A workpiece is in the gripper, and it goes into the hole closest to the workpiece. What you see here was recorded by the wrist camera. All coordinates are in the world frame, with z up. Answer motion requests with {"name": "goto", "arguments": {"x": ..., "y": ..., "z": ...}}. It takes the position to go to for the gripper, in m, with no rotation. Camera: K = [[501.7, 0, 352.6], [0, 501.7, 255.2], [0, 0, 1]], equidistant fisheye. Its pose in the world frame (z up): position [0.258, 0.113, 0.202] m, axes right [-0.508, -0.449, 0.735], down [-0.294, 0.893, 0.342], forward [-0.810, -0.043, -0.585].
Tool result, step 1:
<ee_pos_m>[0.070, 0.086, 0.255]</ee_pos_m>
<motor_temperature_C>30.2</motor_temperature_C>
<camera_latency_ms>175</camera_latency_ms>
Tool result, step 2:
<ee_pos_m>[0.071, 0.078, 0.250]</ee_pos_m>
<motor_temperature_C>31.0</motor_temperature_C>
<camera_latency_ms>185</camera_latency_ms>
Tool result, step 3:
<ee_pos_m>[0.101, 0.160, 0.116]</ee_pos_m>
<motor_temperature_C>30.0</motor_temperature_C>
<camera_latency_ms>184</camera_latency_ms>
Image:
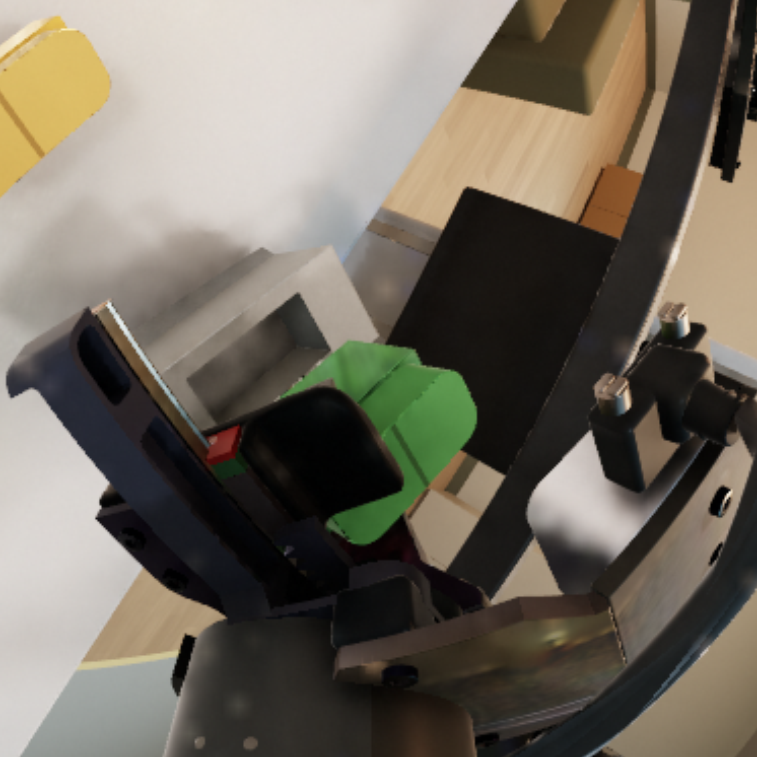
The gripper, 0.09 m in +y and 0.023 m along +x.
{"name": "goto", "arguments": {"x": 0.124, "y": 0.250, "z": 0.116}}
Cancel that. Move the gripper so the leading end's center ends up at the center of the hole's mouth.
{"name": "goto", "arguments": {"x": 0.102, "y": 0.154, "z": 0.084}}
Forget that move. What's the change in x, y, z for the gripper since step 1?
[0.031, 0.074, -0.139]
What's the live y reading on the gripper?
0.160 m
